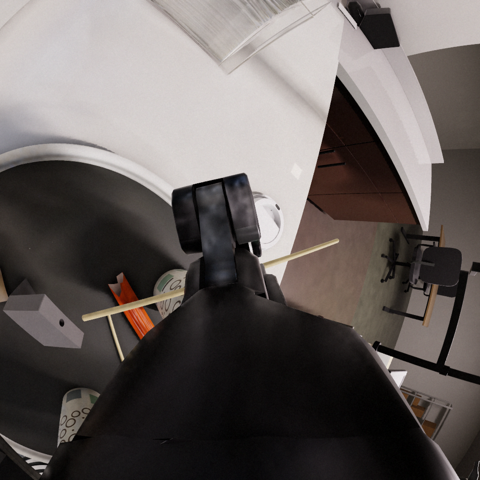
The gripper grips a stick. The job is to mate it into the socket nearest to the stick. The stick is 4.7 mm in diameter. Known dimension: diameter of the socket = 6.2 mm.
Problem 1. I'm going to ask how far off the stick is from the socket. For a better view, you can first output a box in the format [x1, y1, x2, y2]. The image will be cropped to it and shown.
[20, 270, 120, 370]
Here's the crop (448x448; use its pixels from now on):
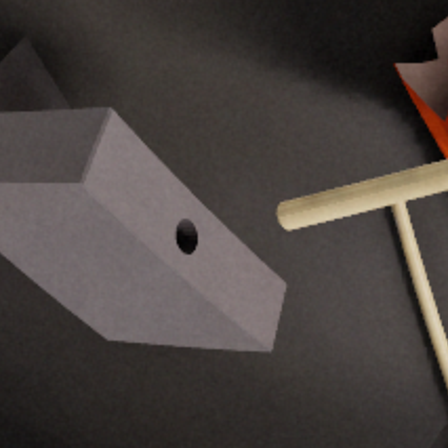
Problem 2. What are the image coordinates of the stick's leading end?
[282, 217]
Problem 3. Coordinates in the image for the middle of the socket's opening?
[186, 236]
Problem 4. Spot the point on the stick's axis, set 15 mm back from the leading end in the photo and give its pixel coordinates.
[358, 197]
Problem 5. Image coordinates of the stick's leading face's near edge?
[276, 216]
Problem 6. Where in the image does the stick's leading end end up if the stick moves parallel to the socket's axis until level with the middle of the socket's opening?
[190, 218]
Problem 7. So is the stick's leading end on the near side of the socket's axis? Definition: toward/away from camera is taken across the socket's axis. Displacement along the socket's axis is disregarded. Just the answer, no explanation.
no
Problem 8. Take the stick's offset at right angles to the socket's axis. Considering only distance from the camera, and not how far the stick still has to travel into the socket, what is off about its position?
It is too far from the camera
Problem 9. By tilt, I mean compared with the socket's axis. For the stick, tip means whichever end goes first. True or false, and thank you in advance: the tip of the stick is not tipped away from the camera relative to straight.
True
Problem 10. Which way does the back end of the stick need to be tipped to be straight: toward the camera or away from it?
The back end needs to be tipped toward the camera.
